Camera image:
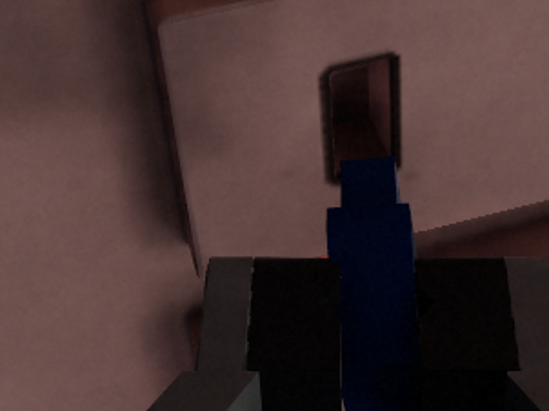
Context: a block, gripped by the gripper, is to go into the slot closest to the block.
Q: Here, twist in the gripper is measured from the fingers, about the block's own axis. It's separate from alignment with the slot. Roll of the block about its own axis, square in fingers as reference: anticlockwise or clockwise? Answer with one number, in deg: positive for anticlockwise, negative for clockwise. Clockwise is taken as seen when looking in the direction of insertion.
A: 7
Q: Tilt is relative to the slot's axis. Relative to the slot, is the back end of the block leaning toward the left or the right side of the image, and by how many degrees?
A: Toward the left side, 16 degrees
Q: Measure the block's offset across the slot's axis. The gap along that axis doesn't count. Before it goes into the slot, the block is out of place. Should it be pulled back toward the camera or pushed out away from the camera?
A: Pushed out
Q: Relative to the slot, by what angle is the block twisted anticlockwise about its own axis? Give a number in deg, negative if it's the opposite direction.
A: 6
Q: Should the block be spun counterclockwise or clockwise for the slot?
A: Clockwise
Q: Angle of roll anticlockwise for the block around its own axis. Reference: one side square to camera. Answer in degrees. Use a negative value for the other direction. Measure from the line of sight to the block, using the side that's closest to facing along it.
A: 6
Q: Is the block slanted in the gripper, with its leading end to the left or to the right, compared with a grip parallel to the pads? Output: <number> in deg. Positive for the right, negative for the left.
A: 0
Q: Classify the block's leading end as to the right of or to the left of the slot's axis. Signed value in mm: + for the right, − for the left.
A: -3.1
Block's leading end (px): [376, 209]
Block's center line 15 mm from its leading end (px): [380, 308]
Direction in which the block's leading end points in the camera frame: [0.02, -0.66, 0.75]
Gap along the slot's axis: 18.6 mm
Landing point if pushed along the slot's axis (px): [333, 110]
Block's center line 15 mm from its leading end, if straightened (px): [417, 302]
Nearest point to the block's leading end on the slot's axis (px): [408, 219]
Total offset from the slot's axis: 5.2 mm
